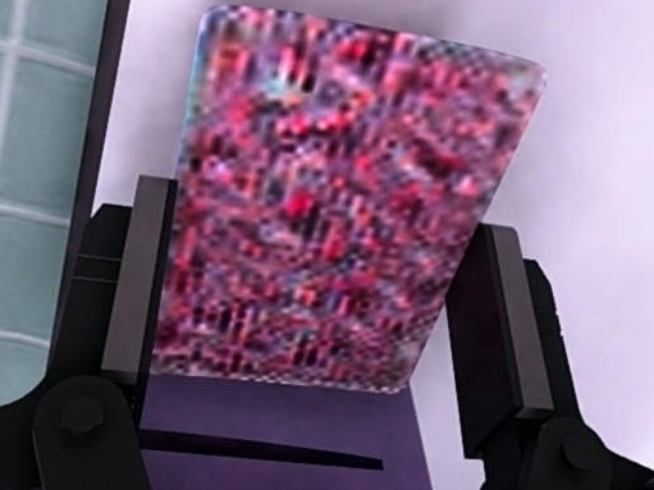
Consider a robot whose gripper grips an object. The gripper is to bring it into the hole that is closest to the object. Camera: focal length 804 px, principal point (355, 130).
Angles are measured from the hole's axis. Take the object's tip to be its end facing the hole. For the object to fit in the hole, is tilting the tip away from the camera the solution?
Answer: No

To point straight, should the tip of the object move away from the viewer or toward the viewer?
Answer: toward

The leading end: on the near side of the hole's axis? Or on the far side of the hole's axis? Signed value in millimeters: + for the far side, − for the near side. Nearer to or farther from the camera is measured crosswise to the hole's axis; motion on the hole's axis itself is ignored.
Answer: +3.2

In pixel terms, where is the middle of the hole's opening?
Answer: (254, 449)

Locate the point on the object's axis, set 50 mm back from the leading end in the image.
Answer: (331, 207)

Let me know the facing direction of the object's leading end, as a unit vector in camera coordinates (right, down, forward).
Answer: [-0.25, 0.81, 0.54]

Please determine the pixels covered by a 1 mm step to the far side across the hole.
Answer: 3.8

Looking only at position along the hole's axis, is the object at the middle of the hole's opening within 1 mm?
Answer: No

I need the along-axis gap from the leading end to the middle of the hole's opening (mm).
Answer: 18.7 mm

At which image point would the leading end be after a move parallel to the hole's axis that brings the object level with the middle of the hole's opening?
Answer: (257, 438)

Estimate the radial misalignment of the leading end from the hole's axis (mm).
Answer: 3.2 mm

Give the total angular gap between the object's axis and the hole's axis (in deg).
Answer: 4°
